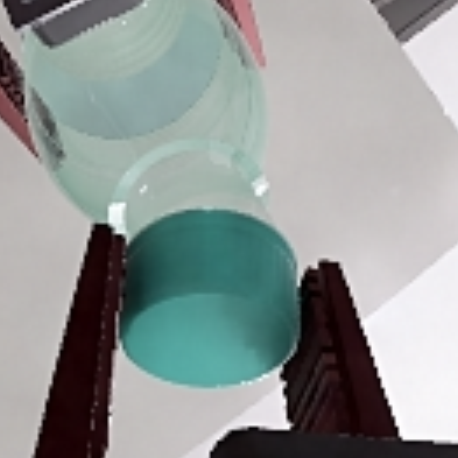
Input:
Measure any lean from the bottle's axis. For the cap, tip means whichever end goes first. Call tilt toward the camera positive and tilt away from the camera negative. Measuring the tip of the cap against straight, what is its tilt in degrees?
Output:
+8°
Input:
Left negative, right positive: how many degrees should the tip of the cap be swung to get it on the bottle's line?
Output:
-17°
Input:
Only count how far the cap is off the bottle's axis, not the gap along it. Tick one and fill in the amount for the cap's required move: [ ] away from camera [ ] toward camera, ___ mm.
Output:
Toward camera, 2.2 mm
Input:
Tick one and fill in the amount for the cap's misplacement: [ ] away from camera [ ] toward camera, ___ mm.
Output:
Away from camera, 2.2 mm
